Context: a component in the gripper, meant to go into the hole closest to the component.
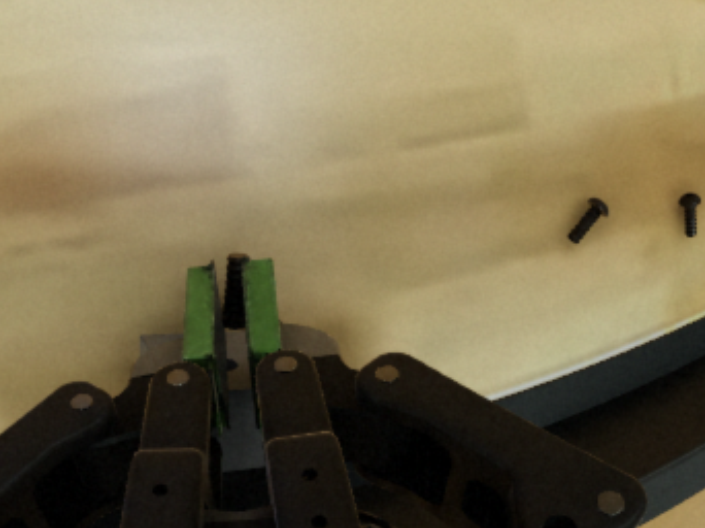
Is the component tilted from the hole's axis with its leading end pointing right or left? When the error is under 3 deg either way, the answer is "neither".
neither

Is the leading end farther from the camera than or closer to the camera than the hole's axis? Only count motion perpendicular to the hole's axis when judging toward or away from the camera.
Closer

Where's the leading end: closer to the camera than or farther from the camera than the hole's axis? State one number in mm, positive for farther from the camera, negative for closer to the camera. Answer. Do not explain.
-7

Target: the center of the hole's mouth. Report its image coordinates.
(215, 364)

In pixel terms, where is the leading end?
(232, 325)

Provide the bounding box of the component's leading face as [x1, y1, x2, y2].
[215, 319, 250, 332]

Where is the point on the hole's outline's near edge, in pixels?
(215, 372)

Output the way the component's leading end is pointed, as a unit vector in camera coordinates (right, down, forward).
[-0.08, 0.99, 0.11]

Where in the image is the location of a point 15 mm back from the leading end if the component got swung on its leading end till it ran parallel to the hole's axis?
(235, 270)

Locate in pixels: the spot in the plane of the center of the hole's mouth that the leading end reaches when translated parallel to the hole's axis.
(230, 374)
